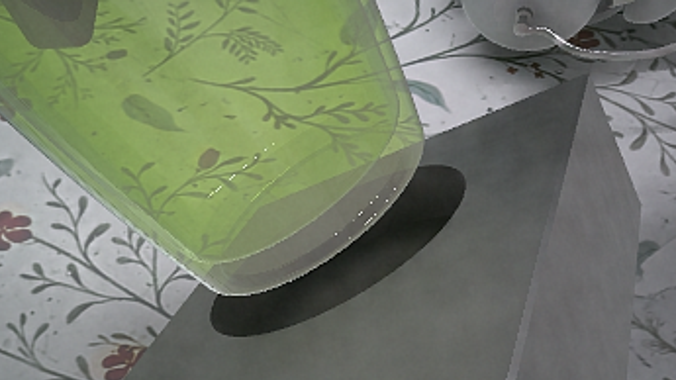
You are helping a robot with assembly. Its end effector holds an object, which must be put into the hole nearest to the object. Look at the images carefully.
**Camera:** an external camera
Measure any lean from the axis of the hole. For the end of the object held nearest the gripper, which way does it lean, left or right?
left
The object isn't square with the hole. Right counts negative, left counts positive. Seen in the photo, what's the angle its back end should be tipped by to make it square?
-5°
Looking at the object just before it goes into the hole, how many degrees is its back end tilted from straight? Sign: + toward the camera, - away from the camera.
+6°
